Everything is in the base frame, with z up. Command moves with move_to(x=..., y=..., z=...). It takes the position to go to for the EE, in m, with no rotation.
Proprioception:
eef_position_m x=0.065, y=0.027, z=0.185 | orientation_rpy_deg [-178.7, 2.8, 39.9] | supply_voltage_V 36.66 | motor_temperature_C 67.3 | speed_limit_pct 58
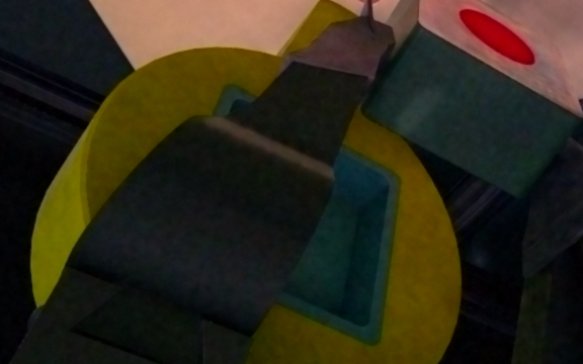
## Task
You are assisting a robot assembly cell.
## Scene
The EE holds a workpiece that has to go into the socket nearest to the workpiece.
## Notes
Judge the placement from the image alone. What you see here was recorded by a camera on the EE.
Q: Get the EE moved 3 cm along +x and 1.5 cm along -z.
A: move_to(x=0.095, y=0.027, z=0.170)
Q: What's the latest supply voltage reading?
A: 36.66 V
